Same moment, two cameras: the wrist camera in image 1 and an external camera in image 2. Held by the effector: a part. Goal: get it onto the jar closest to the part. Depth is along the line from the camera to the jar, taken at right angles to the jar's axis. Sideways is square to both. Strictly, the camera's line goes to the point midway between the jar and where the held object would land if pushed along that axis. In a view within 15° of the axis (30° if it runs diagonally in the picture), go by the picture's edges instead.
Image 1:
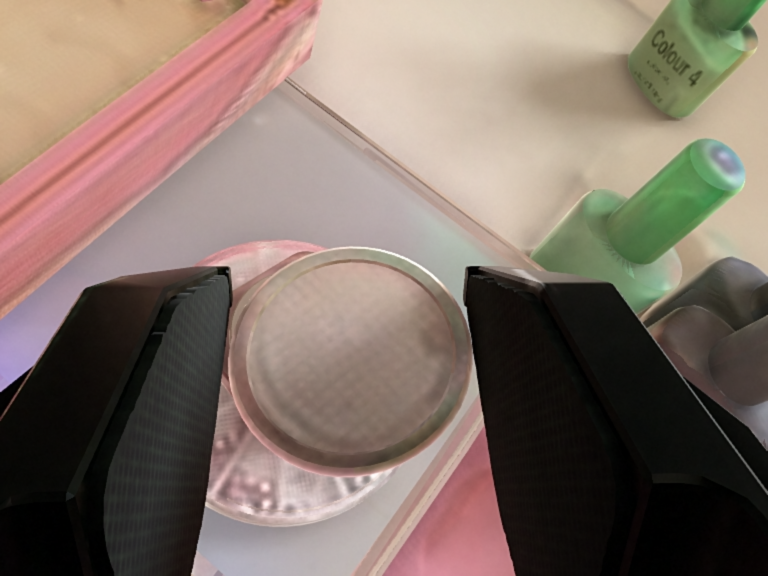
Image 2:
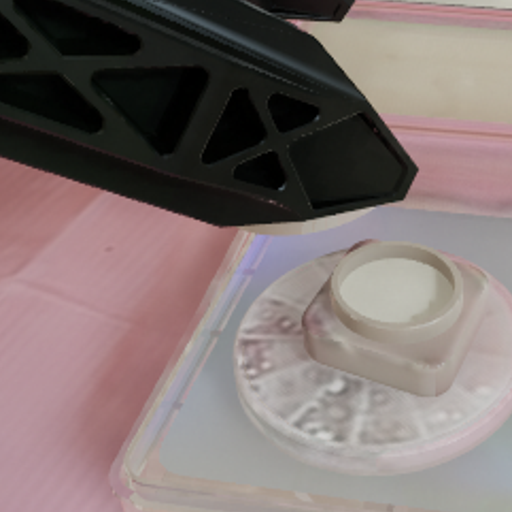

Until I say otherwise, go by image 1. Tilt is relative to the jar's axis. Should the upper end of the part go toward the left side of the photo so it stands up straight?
No
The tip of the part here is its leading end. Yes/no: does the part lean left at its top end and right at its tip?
yes
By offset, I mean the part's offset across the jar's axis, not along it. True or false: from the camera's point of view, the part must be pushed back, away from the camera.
True
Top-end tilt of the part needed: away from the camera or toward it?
The top end needs tilting 9° away from the camera.
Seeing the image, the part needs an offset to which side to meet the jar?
The left
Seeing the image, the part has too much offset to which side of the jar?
The right
